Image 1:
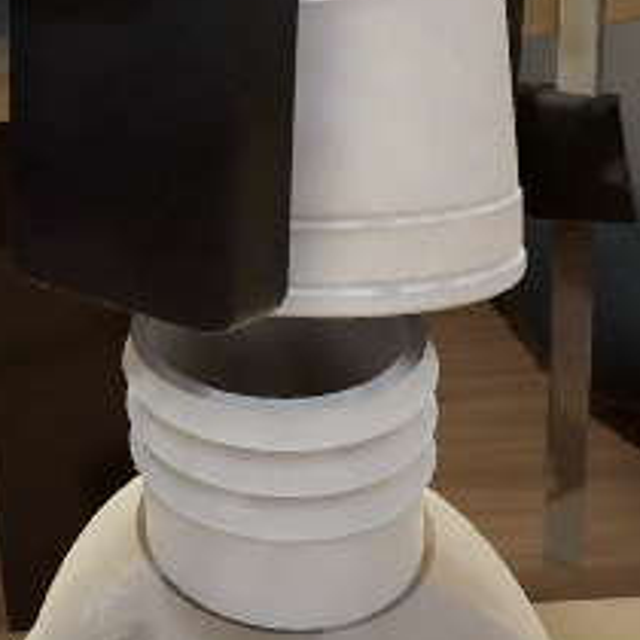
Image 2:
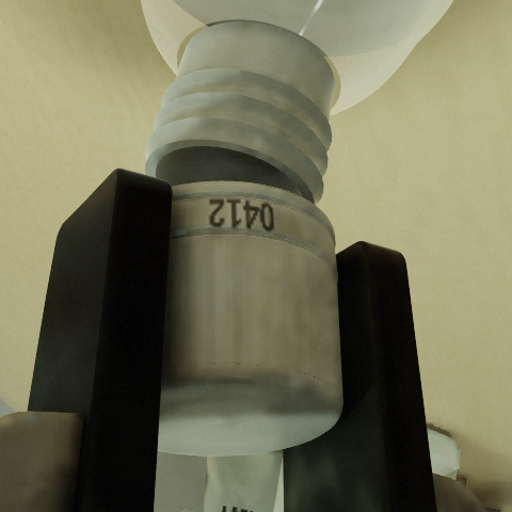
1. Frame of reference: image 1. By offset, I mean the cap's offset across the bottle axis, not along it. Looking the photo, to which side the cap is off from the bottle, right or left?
Right
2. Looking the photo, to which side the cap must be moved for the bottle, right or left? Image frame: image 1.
Left
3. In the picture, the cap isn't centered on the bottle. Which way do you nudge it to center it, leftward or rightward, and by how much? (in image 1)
Leftward, 3.3 mm
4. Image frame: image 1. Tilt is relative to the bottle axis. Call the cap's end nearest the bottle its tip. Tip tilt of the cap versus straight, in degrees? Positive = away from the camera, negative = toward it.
-14°
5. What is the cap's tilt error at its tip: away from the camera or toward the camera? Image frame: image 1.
The tip is off by 14° toward the camera.
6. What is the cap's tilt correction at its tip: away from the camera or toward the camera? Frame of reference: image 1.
The tip needs 14° away from the camera.
